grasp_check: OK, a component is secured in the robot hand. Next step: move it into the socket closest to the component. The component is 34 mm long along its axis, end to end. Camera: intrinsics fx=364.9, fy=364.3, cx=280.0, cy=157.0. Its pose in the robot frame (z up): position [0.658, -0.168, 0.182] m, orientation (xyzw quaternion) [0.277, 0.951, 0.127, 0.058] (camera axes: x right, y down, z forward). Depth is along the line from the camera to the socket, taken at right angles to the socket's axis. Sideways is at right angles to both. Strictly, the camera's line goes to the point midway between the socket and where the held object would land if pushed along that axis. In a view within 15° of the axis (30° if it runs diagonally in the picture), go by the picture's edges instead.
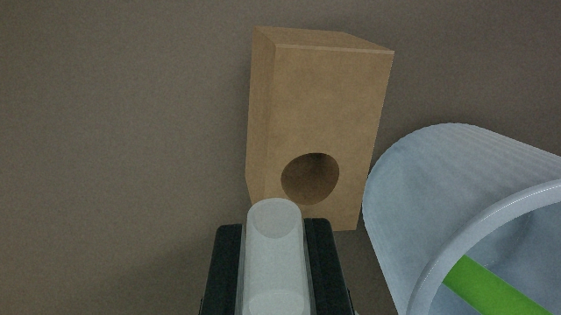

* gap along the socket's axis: 3 mm

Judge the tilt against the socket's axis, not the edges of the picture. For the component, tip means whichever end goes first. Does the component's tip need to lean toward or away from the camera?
It needs to lean toward the camera.

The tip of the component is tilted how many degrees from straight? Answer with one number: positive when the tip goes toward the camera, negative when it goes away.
-4°

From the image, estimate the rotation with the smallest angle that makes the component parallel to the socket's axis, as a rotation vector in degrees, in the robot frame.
[-6, -8, 2]
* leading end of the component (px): (274, 219)
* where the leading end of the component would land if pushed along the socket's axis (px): (272, 214)

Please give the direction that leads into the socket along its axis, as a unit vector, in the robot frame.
[0.11, -0.28, -0.95]
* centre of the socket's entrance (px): (310, 179)
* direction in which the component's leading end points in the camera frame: [-0.03, -0.44, 0.90]

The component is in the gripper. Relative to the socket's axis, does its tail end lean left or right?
left

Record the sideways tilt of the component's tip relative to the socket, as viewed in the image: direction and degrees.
Right, 9°
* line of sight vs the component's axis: 36 degrees
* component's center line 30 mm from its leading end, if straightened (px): (300, 298)

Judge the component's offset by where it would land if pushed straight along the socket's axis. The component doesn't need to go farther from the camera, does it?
No, it doesn't.

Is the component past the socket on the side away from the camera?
Yes
